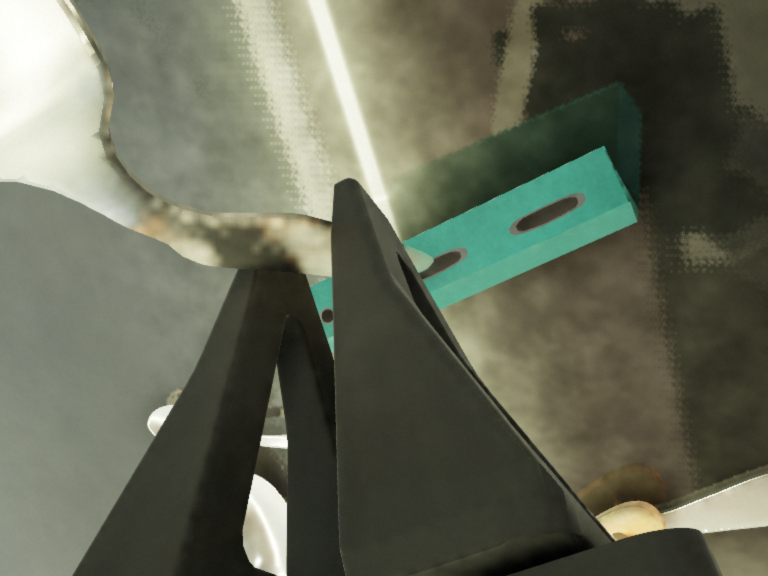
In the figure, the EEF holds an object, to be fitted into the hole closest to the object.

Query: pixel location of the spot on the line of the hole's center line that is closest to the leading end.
(420, 264)

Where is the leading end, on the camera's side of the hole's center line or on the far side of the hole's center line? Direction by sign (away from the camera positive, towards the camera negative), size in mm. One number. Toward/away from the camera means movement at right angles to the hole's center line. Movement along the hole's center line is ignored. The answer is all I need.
0

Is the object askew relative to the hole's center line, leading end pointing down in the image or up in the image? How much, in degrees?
0°

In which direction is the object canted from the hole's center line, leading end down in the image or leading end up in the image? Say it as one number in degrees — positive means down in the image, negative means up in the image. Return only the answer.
0

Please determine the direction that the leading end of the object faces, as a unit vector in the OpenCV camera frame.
[0.33, 0.05, 0.94]

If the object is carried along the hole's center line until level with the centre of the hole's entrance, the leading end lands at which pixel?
(429, 274)

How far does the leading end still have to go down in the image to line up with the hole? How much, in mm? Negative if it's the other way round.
-2

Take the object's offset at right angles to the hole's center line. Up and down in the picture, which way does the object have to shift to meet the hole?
Up

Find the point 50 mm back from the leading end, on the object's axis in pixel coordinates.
(337, 250)

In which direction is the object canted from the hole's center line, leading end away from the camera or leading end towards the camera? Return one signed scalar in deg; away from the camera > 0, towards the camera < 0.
0

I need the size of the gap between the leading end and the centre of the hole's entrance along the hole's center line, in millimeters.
10 mm

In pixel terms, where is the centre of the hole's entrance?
(432, 267)

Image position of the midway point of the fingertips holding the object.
(318, 226)

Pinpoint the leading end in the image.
(417, 271)
